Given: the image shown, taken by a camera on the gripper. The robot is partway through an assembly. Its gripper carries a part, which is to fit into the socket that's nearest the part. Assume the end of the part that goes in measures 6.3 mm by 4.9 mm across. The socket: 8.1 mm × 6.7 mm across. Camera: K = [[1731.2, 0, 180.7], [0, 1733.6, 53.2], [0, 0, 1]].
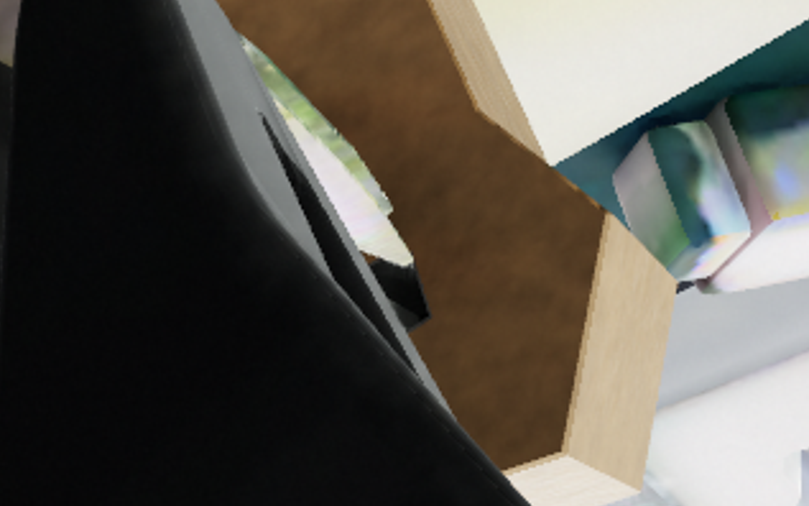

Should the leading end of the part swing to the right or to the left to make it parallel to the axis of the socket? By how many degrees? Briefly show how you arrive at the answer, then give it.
Leading end at [396, 234]
20 mm back along its center line: [354, 205]
If it were straight, that would be at [321, 182]
The difference has a component of 31.2 px to the right
At about 10.4 px/mm, that's 31.2 / 10.4 = 3.0 mm
Its rear end leans asin(3.0 / 20) = 9° that way, so its leading end points to the left
Answer: Right, 9°
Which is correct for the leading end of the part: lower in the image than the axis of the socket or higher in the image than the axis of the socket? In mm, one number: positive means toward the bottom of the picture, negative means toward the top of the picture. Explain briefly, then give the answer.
Leading end at [396, 234], socket at [390, 296]
Gap along the axis ≈ 9.1 mm
Pushed straight in, it lands at [426, 255]
Its miss has a component of 37.3 px toward the top of the picture
Scale that way ≈ 9.33 px/mm
Offset = 37.3 / 9.33 = 4.0 mm
Answer: -4.0
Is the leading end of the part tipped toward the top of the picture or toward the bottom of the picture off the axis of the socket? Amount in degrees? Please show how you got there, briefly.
Leading end at [396, 234]
20 mm back along its center line: [354, 205]
If it were straight, that would be at [321, 182]
The difference has a component of 26.4 px toward the bottom of the picture
At about 10.65 px/mm, that's 26.4 / 10.65 = 2.5 mm
Its rear end leans asin(2.5 / 20) = 7° that way, so its leading end points toward the top of the picture
Answer: Up, 7°
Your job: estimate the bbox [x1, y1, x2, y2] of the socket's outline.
[353, 255, 429, 338]
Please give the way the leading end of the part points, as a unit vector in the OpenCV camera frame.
[0.30, 0.23, 0.93]
